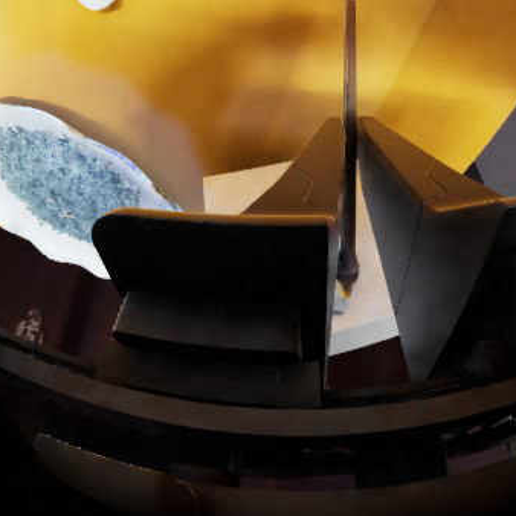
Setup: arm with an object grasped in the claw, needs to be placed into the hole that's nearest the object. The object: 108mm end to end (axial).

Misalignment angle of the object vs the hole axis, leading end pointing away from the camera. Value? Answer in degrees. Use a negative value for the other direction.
-21
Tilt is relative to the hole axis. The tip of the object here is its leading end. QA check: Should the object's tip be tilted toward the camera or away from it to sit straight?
The tip should be tilted 21° away from the camera.
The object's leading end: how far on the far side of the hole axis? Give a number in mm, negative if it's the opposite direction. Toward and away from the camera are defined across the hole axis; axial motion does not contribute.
3.2
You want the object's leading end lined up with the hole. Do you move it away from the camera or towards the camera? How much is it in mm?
Towards, 3.2 mm
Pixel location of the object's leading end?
(346, 294)
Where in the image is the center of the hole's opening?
(336, 304)
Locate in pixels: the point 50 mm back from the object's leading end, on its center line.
(349, 186)
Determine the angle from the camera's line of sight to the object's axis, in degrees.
43 degrees
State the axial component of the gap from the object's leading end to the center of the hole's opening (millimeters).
2.9 mm
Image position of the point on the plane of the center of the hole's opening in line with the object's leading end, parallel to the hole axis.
(345, 297)
